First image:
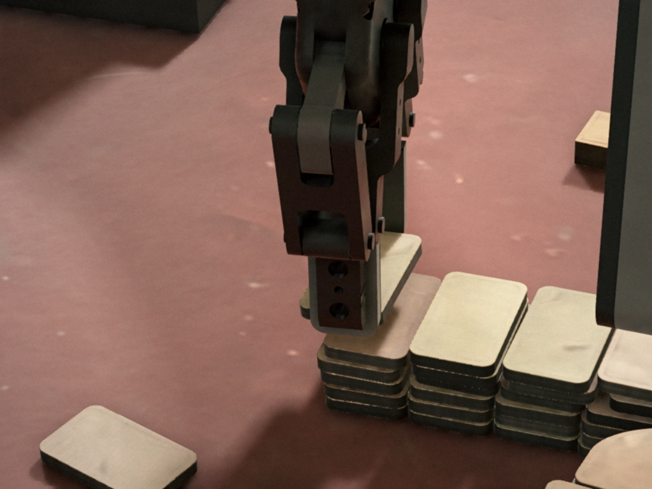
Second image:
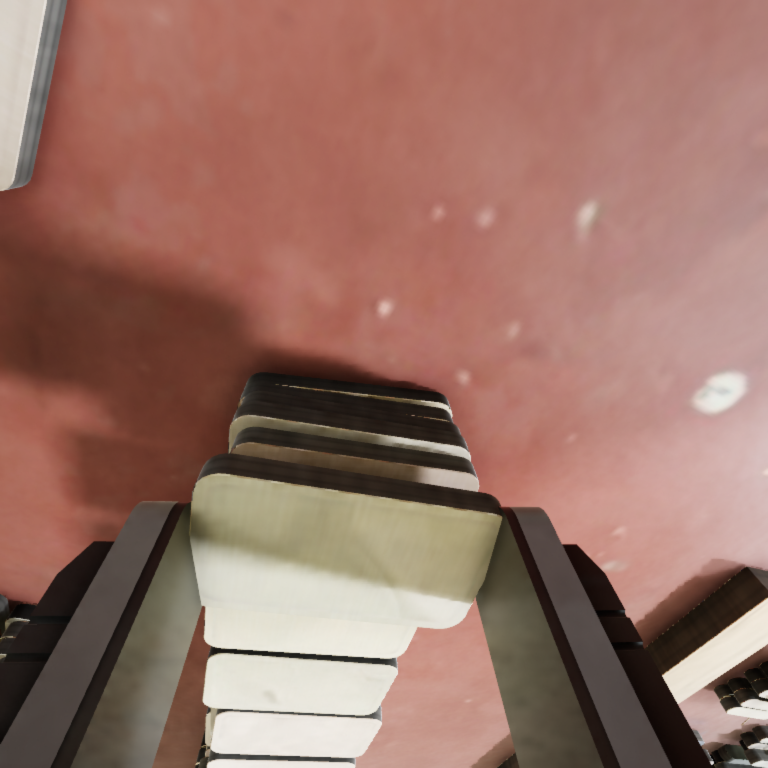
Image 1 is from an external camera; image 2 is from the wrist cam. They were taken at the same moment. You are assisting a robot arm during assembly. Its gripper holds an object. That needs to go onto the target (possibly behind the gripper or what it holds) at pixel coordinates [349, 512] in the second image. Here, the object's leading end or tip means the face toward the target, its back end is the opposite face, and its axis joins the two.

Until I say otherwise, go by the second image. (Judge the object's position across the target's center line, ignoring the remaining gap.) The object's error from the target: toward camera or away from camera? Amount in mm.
Toward camera, 6.7 mm.

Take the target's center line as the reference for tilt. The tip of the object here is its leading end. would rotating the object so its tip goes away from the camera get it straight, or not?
no

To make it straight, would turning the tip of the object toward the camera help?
Yes

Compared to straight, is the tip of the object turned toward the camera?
No
